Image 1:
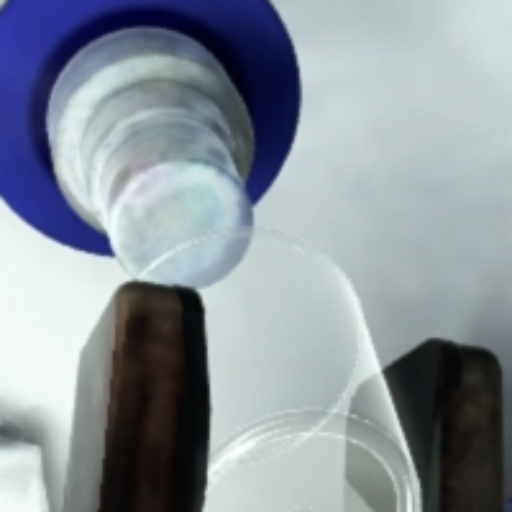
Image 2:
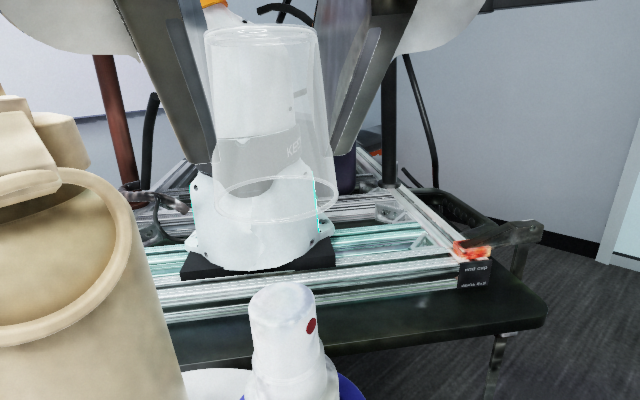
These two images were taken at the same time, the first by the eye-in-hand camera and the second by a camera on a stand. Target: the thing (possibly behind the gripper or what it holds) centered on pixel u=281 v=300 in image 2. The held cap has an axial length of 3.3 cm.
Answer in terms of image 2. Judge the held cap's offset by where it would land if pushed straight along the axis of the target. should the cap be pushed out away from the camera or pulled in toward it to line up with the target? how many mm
pushed out away from the camera, 1.5 mm
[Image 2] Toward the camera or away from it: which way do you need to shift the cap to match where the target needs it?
Away
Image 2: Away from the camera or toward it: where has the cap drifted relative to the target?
Toward it
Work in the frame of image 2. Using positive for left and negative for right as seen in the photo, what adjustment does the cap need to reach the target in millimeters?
+1.8 mm
